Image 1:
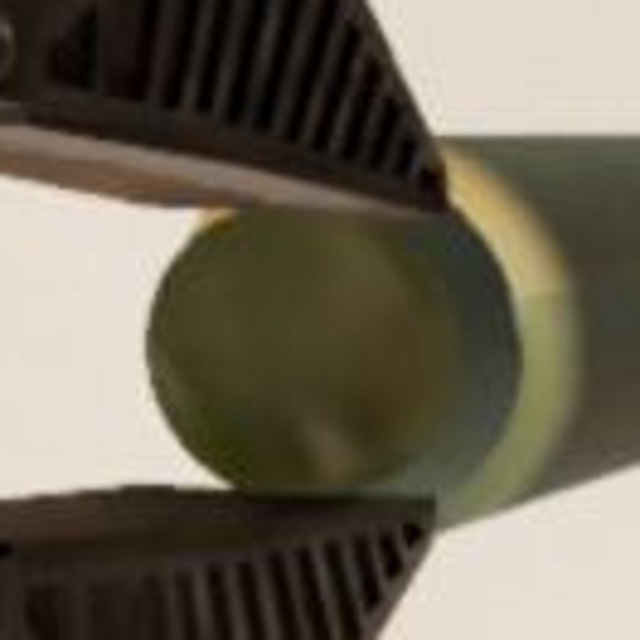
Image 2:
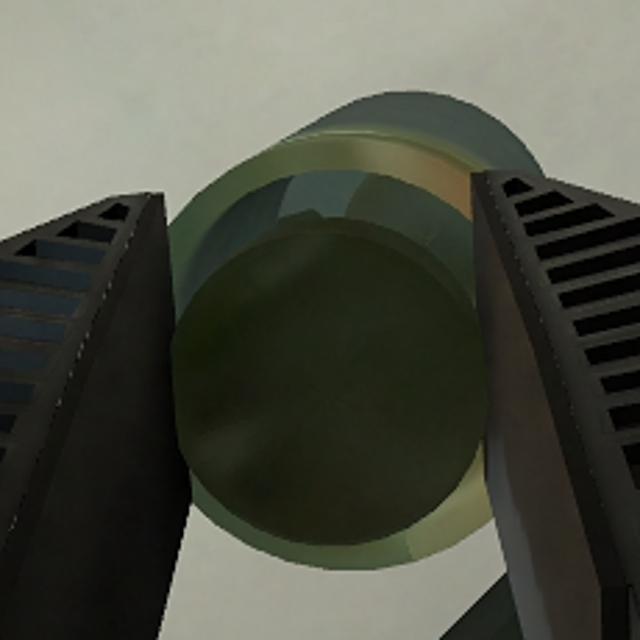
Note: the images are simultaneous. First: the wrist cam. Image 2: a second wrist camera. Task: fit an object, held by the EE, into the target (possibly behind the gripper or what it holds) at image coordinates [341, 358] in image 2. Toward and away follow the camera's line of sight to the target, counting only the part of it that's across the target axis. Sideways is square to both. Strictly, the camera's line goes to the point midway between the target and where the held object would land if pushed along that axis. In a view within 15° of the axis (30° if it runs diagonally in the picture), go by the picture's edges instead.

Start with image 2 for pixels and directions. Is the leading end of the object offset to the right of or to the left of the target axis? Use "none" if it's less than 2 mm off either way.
none
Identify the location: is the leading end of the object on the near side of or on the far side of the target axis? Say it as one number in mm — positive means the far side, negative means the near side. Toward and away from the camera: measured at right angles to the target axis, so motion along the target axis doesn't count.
-0.2
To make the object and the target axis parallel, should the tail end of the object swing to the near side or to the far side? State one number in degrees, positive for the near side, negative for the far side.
2.7
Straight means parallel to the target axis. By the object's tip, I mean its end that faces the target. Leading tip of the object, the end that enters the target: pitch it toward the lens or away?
Away
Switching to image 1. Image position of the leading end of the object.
[324, 348]
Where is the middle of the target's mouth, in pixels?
[353, 343]
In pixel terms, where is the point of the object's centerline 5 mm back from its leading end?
[294, 353]
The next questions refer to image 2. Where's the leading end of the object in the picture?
[334, 368]
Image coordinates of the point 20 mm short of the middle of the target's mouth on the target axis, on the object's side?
[306, 421]
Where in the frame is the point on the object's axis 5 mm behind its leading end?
[327, 386]
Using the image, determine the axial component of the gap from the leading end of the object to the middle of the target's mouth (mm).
4.4
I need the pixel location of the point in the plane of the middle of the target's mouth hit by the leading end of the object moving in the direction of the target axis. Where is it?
[341, 356]
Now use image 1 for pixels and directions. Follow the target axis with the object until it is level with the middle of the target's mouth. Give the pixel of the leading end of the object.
[351, 343]
